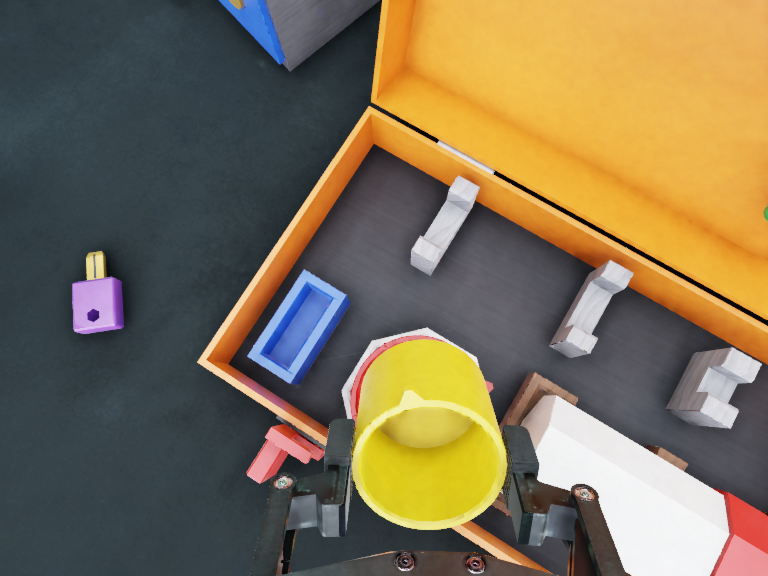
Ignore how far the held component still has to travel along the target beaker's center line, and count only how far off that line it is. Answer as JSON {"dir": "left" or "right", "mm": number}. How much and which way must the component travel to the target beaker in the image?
{"dir": "left", "mm": 1.6}
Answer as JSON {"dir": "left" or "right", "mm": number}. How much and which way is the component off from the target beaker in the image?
{"dir": "right", "mm": 1.6}
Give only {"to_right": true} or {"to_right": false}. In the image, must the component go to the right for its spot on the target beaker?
{"to_right": false}
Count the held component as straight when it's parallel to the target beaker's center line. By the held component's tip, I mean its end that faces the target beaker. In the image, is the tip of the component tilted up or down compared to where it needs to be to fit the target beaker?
up
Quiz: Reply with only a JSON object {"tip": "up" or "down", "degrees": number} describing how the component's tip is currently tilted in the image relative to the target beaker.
{"tip": "up", "degrees": 31}
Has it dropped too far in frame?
No
